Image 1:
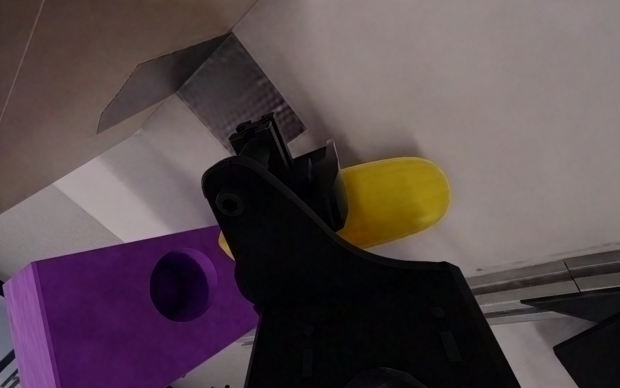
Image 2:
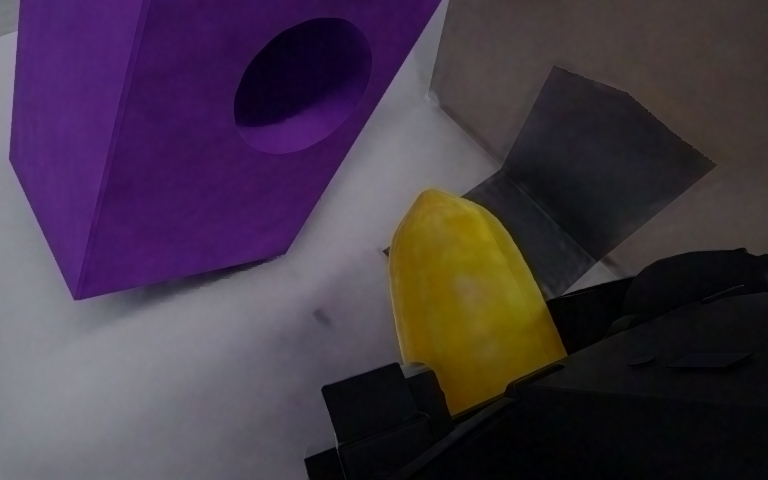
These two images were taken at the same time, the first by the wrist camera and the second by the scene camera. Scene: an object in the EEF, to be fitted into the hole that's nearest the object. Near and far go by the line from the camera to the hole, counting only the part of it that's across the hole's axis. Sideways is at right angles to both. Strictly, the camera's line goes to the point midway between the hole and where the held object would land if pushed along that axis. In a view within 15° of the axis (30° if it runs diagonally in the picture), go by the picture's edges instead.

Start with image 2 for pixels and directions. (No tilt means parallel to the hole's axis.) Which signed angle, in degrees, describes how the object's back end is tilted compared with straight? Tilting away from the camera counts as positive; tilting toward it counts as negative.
+8°
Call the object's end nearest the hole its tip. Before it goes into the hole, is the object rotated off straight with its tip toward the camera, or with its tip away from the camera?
It's rotated with its tip toward the camera.
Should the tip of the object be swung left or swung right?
It should be swung left.
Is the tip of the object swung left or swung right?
It's swung right.
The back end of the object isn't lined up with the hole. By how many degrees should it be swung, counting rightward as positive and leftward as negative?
+23°
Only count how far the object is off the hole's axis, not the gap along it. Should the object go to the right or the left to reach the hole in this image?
The left
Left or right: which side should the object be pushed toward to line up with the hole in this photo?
left
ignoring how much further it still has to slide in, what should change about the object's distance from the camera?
make it closer
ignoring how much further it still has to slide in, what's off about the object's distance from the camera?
it's too far
